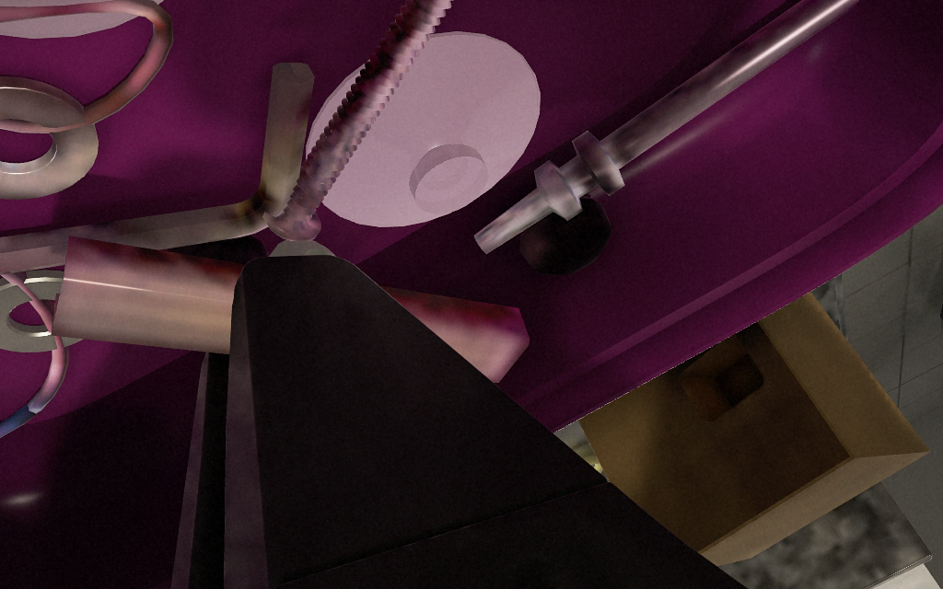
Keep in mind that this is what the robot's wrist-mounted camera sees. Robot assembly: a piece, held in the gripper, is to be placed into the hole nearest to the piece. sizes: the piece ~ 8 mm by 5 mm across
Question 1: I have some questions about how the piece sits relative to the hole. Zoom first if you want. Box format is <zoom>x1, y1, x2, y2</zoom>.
<zoom>400, 79, 910, 589</zoom>
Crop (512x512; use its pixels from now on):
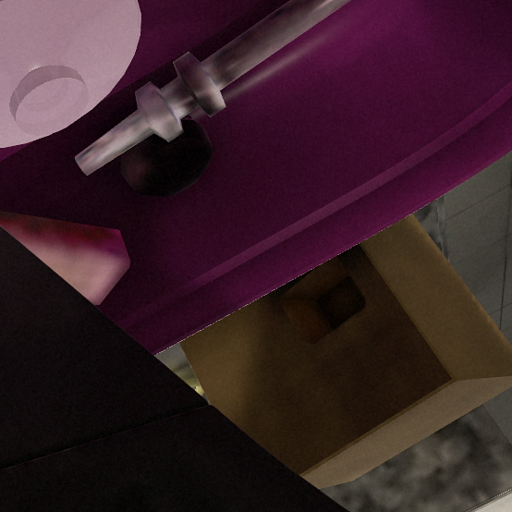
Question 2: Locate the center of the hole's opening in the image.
(321, 301)
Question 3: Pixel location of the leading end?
(108, 269)
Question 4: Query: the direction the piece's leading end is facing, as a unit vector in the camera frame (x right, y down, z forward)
[0.86, 0.14, 0.49]
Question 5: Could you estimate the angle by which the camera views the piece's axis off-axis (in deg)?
58
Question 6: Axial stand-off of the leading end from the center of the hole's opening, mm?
51 mm
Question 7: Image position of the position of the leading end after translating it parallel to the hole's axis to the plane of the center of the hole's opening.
(335, 287)
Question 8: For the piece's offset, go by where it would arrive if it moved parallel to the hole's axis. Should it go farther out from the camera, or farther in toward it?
Farther out from the camera, 2 mm.
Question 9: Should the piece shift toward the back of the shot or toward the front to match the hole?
Toward the back
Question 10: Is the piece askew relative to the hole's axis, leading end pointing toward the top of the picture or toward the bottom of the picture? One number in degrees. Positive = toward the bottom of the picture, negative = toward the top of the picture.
3
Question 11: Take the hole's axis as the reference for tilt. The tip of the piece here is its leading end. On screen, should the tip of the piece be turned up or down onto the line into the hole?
up
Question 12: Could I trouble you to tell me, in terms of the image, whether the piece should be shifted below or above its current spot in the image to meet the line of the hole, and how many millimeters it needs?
Below, 2 mm
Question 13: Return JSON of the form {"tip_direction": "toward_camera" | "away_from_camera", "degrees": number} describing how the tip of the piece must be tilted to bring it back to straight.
{"tip_direction": "away_from_camera", "degrees": 14}
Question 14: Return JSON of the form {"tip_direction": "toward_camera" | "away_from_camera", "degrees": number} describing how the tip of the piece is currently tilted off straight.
{"tip_direction": "toward_camera", "degrees": 14}
